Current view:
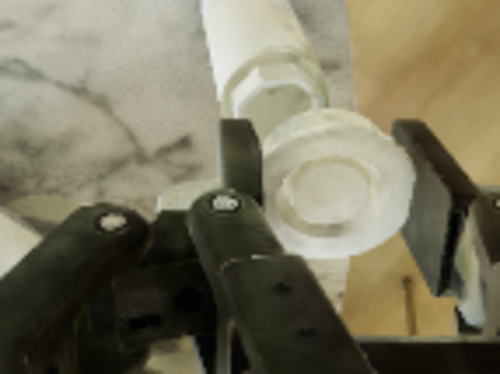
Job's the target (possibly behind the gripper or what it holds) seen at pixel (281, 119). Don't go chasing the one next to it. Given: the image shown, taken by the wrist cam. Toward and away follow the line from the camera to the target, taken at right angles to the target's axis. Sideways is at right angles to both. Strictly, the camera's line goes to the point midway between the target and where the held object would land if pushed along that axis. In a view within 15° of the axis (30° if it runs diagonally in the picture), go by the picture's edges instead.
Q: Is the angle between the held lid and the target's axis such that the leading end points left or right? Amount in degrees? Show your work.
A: Leading end at (322, 161)
10 mm back along its center line: (329, 191)
If it were straight, that would be at (332, 187)
The difference has a component of 4.1 px left
At about 4.89 px/mm, that's 4.1 / 4.89 = 0.8 mm
Its back end leans asin(0.8 / 10) = 5° that way, so its leading end points right
Answer: Right, 5°
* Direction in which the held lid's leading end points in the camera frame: [0.01, -0.54, 0.84]
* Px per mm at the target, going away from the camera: 3.5
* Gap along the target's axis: 21.9 mm
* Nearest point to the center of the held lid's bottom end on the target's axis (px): (297, 168)
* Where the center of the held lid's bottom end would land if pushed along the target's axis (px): (303, 113)
